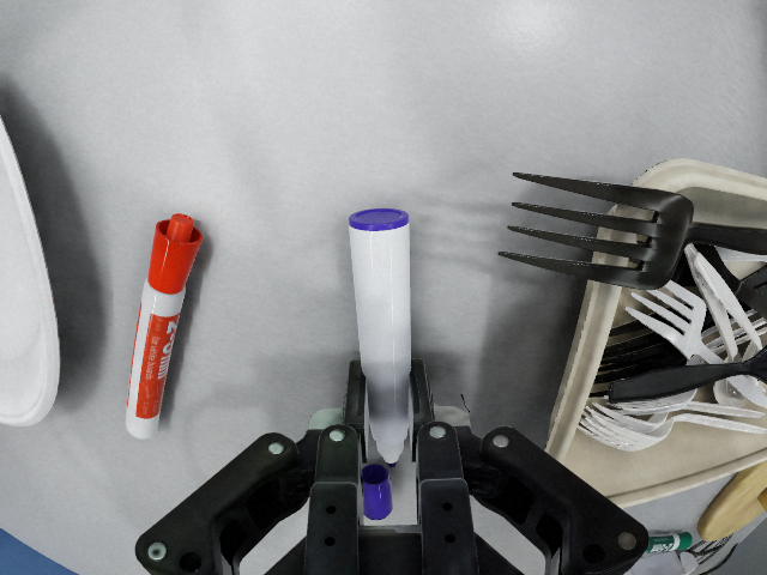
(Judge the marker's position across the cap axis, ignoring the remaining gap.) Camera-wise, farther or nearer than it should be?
Nearer
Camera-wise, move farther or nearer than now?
Farther
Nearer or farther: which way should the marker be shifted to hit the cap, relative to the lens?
Farther
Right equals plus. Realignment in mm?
-9.0 mm
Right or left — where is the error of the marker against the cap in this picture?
Right
